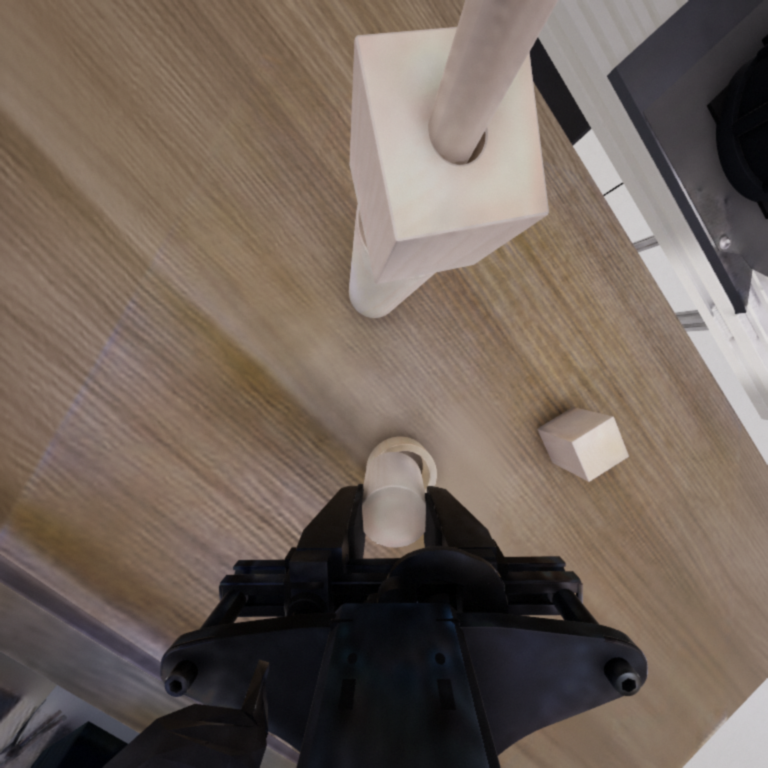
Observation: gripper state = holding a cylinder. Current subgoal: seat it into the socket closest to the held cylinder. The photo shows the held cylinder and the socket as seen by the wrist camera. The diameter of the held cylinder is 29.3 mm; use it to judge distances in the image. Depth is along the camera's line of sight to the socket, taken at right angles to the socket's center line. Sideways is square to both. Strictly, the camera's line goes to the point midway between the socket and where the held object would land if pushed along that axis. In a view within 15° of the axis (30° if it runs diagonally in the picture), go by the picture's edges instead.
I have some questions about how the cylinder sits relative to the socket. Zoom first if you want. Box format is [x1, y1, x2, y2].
[310, 410, 480, 580]
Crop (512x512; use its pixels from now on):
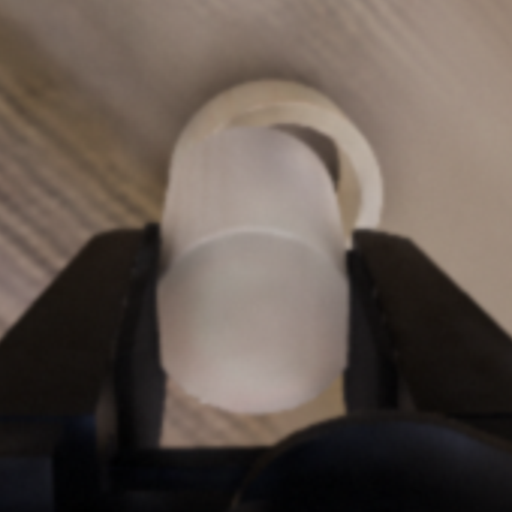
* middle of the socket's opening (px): (281, 204)
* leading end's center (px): (250, 203)
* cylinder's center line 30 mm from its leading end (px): (253, 321)
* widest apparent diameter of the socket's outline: 168 px
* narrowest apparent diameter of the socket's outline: 153 px
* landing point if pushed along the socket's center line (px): (234, 163)
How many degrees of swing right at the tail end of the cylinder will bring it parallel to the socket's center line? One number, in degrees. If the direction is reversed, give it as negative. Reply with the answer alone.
11
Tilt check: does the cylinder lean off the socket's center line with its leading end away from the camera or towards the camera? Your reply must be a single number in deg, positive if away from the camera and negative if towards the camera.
-1
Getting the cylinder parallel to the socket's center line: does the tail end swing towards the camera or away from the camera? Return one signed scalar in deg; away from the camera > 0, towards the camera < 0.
-1
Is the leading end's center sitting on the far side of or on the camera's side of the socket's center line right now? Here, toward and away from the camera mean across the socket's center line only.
camera's side
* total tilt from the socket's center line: 11°
